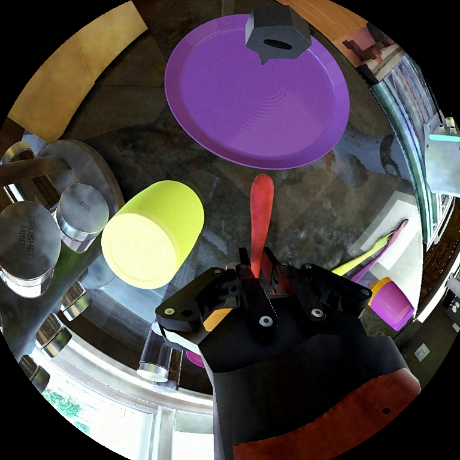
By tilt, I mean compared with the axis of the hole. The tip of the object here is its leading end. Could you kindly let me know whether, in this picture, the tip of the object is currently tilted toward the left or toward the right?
The tip is tilted toward the right.
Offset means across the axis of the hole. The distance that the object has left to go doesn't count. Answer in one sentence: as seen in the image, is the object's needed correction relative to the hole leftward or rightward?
Its needed correction is rightward.
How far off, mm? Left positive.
10 mm
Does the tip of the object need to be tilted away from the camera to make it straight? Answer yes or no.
yes
